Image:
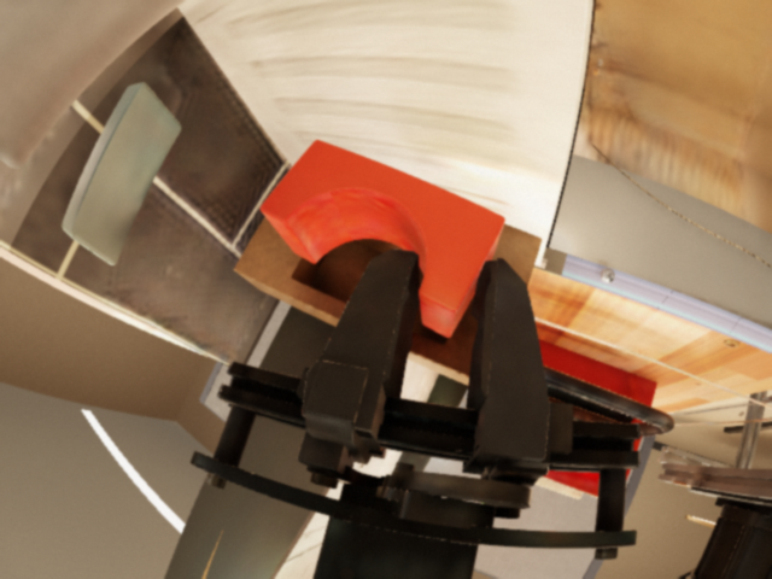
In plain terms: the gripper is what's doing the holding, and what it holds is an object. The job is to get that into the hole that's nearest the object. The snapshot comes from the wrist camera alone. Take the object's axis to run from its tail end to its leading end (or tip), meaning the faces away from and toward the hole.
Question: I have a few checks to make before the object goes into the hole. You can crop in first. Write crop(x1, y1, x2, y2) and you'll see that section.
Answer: crop(220, 110, 560, 450)
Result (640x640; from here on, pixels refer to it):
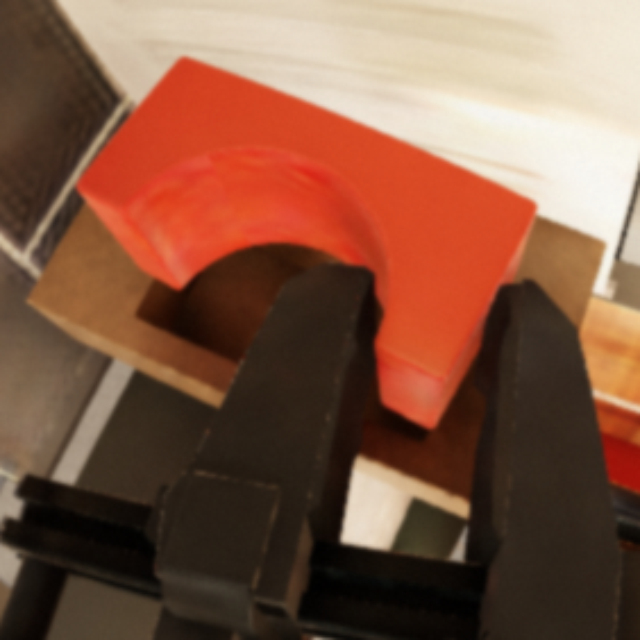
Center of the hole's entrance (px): (302, 309)
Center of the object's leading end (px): (317, 277)
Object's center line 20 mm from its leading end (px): (301, 223)
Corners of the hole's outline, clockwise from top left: (201, 197), (482, 302), (423, 444), (133, 316)
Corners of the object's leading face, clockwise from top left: (223, 154), (510, 290), (432, 433), (139, 269)
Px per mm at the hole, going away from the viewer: 4.9
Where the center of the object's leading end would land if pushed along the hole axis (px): (323, 301)

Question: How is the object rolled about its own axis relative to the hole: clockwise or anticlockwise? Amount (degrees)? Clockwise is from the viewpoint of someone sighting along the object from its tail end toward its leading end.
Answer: 6.1° clockwise

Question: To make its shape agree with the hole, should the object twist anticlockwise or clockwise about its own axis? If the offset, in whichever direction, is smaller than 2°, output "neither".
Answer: Anticlockwise

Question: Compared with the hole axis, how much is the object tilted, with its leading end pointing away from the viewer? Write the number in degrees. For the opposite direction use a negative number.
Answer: -0.4

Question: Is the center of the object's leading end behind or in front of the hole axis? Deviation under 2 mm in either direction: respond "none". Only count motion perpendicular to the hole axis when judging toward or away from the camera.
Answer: none
